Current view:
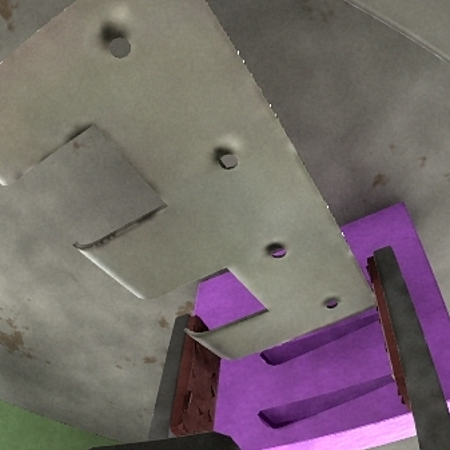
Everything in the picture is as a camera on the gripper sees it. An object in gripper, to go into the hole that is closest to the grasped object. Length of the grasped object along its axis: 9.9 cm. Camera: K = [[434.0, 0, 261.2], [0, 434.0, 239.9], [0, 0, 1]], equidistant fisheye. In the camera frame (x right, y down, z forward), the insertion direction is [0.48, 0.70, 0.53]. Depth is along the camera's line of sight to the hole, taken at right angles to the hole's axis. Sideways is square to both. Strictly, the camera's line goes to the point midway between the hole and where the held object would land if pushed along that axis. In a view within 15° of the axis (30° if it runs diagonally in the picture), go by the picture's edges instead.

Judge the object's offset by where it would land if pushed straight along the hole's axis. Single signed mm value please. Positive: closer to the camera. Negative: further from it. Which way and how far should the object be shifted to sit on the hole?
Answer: 4.6

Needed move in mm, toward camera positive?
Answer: 4.6 mm

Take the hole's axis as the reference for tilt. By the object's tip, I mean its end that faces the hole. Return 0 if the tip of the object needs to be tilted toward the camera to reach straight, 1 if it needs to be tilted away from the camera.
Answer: 0

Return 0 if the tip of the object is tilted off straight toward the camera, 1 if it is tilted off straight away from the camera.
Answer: 1
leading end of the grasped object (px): (293, 336)
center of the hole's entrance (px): (332, 403)
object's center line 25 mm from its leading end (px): (253, 295)
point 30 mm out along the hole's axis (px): (292, 356)
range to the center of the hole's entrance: 14.6 cm
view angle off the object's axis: 34°
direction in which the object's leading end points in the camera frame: [0.45, 0.56, 0.70]
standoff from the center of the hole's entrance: 31.3 mm
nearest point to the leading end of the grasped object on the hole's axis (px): (290, 353)
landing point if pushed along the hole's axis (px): (334, 387)
